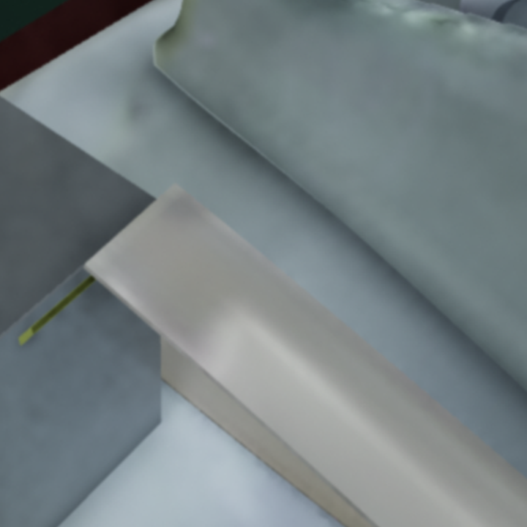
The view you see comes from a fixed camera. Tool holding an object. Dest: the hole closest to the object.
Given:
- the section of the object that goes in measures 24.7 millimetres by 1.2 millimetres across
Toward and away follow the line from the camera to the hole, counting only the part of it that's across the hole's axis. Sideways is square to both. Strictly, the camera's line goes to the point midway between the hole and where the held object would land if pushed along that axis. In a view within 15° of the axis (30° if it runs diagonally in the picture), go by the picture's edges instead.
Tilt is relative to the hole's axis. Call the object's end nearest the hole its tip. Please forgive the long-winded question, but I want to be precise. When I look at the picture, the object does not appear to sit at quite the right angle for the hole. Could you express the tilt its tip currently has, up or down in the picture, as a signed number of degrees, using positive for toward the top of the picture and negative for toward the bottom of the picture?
+5°
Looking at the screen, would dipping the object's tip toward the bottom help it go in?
Yes
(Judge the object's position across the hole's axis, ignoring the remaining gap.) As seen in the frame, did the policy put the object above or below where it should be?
Above
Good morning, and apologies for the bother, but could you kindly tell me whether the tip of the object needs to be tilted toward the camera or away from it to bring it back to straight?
Away
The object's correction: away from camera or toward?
Away from the camera.
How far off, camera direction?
5.6 mm too close to the camera.
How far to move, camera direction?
5.6 mm away from the camera.
